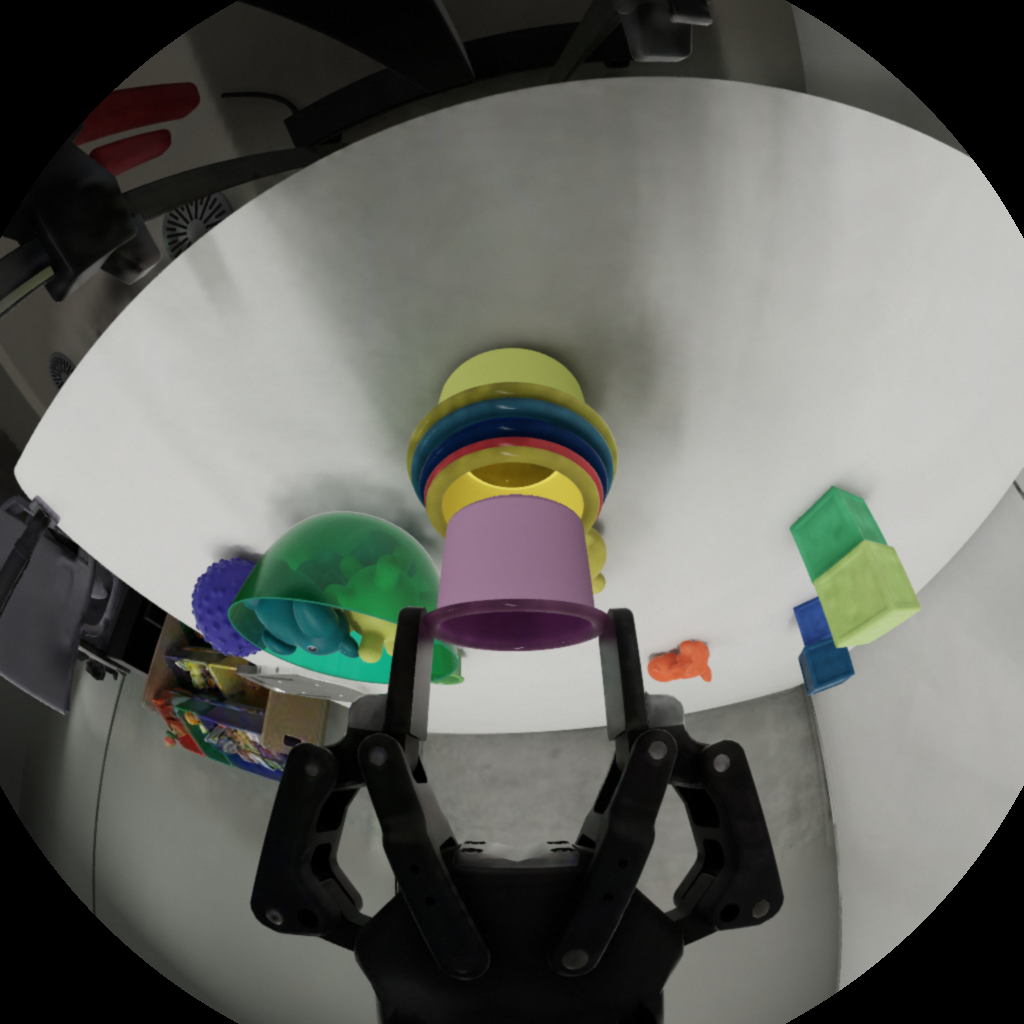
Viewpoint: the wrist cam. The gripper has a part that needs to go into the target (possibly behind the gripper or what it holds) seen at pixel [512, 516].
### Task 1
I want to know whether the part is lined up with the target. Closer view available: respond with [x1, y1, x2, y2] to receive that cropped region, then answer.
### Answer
[350, 380, 630, 660]
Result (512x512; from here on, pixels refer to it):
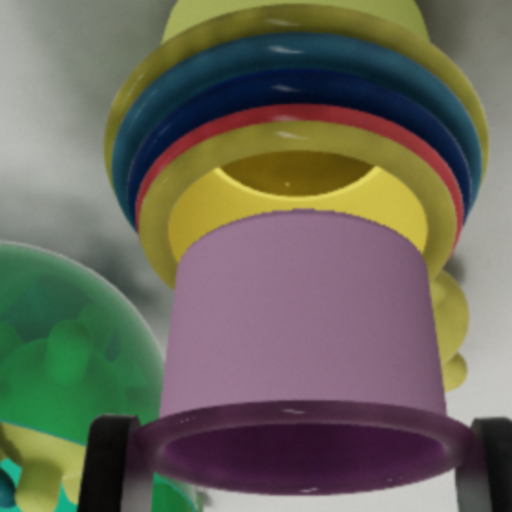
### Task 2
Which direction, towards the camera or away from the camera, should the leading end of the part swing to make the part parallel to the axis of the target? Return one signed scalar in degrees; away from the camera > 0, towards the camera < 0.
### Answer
+8
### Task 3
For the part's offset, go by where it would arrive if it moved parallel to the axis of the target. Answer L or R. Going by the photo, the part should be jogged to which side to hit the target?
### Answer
L
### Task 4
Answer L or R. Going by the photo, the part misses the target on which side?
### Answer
R
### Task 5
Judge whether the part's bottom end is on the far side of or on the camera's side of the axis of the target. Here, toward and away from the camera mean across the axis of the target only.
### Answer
camera's side
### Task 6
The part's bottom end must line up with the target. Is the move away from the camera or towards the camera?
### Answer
away
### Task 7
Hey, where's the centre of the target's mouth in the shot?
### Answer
(297, 248)
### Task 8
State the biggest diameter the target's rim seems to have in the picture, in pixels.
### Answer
267 px
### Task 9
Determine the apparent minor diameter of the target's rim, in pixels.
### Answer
168 px
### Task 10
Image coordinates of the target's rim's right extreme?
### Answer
(430, 247)
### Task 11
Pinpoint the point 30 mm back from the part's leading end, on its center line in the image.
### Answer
(303, 418)
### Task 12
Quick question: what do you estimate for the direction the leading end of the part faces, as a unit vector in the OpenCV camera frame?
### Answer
[0.00, -0.86, 0.51]
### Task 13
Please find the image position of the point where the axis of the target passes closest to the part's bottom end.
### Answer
(298, 282)
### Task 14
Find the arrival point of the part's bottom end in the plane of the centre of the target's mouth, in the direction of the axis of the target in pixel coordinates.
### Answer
(301, 235)
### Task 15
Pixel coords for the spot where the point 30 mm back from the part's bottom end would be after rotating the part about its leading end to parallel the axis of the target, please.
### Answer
(303, 410)
